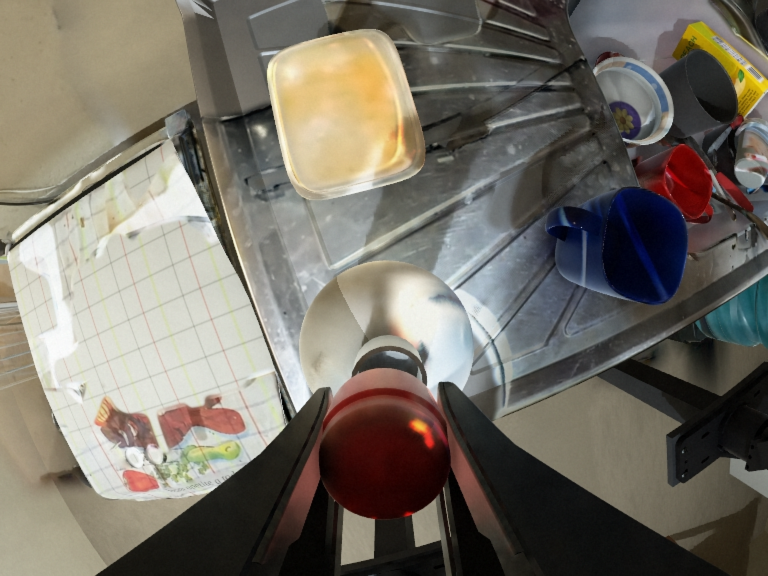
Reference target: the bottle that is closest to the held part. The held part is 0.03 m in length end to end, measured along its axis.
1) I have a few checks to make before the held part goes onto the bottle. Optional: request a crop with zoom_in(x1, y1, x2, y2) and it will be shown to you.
zoom_in(280, 280, 510, 510)
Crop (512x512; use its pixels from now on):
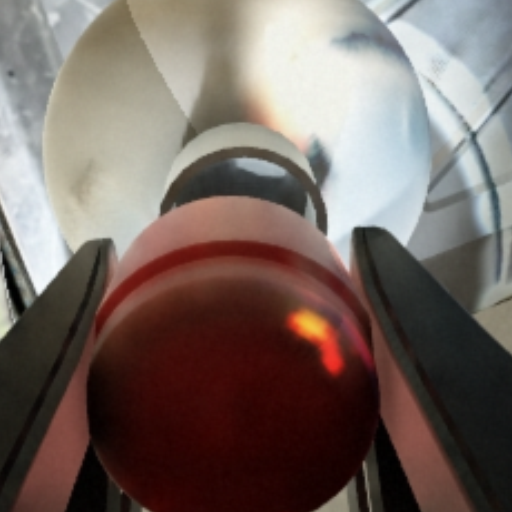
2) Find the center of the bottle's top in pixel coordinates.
(243, 228)
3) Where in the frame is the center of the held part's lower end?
(231, 309)
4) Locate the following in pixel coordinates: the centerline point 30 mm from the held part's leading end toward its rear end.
(233, 423)
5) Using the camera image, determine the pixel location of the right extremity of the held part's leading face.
(351, 303)
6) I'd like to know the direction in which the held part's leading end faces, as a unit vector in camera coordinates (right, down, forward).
[-0.01, 0.01, 1.00]
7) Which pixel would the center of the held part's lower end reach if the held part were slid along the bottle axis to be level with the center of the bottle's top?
(230, 265)
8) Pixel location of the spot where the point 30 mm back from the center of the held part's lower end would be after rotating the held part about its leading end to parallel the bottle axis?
(234, 445)
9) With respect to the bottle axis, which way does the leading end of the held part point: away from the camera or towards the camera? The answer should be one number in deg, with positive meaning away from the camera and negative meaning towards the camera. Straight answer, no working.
+4.3
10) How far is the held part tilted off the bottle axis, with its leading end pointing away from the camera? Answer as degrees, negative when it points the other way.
+4.3
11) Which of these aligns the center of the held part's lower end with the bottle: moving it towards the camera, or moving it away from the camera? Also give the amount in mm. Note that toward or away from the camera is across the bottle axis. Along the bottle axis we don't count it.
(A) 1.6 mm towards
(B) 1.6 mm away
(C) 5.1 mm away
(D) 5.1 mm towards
D
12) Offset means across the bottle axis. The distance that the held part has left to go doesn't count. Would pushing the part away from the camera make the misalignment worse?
Yes
